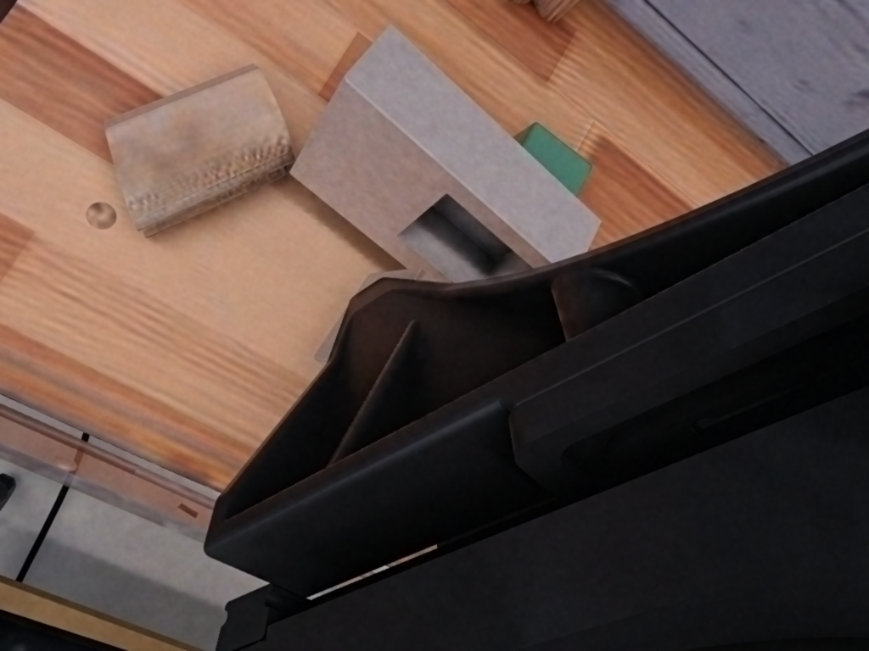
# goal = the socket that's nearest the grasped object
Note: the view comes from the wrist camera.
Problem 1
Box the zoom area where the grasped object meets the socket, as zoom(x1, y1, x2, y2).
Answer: zoom(370, 130, 640, 400)
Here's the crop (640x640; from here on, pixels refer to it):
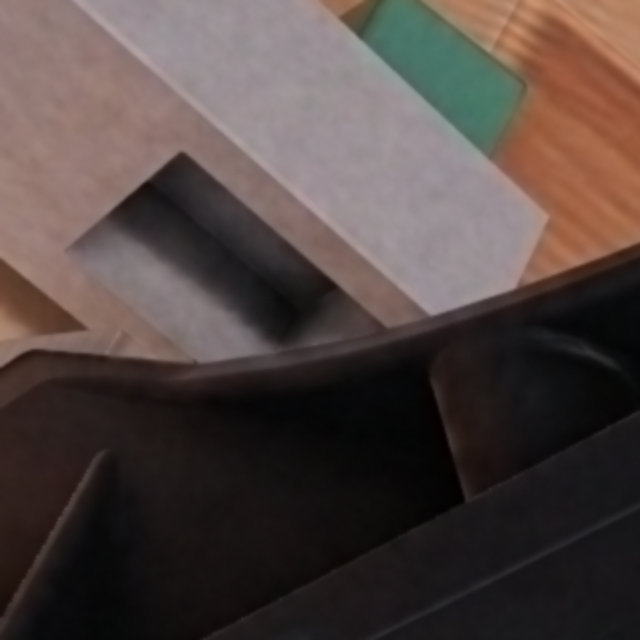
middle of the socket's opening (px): (217, 289)
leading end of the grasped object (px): (147, 410)
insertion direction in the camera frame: [0.46, -0.77, 0.44]
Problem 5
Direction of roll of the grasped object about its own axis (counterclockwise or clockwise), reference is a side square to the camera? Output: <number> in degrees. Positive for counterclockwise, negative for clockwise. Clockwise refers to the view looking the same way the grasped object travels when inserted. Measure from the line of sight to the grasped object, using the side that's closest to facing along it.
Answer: -27
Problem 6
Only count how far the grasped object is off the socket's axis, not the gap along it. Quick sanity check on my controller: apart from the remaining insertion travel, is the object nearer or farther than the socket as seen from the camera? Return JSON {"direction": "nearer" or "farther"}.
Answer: {"direction": "nearer"}
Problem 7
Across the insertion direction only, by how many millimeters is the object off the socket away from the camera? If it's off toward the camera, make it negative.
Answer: -2.0 mm
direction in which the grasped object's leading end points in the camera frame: [0.50, -0.82, 0.29]
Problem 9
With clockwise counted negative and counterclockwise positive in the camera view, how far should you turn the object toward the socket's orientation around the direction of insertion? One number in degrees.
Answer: +12°
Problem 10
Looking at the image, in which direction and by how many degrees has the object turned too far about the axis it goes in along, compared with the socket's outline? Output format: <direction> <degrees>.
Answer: clockwise 12
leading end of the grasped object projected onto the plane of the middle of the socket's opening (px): (225, 283)
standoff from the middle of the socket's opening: 0.0208 m
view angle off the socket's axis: 56°
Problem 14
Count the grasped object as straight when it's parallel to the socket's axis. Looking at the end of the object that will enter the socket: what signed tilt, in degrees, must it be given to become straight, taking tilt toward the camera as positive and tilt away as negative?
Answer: -9°
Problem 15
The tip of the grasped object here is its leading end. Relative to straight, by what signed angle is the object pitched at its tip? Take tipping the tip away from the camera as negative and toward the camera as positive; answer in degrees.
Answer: +9°
